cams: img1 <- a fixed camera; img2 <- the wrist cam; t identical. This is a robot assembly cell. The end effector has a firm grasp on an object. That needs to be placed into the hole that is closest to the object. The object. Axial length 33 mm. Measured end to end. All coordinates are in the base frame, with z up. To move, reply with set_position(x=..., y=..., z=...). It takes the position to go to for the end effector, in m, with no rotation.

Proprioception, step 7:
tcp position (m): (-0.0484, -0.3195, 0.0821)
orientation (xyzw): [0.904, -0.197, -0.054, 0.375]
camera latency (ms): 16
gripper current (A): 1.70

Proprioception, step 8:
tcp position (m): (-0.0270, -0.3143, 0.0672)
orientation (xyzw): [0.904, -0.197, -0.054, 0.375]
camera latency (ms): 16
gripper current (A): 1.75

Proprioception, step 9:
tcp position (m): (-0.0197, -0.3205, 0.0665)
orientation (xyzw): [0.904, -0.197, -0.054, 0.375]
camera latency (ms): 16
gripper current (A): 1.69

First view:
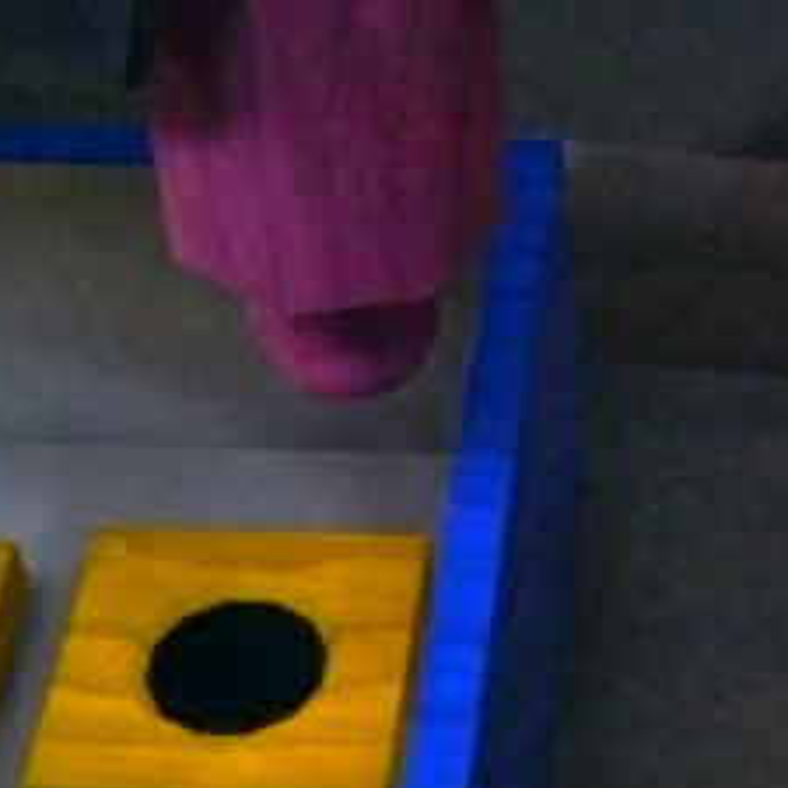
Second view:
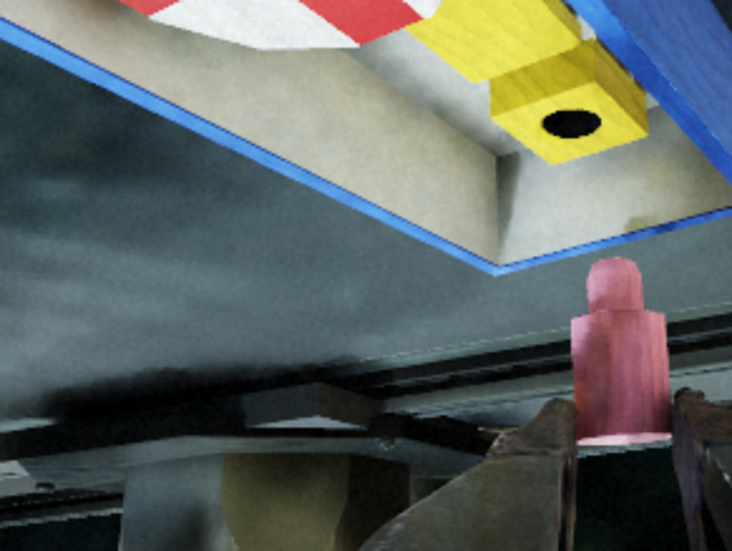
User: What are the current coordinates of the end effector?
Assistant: (-0.0197, -0.3205, 0.0665)
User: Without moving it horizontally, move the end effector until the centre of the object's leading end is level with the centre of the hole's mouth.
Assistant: set_position(x=-0.0197, y=-0.3205, z=0.0421)
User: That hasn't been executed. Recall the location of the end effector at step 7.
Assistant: (-0.0484, -0.3195, 0.0821)
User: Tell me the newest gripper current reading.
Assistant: 1.69 A
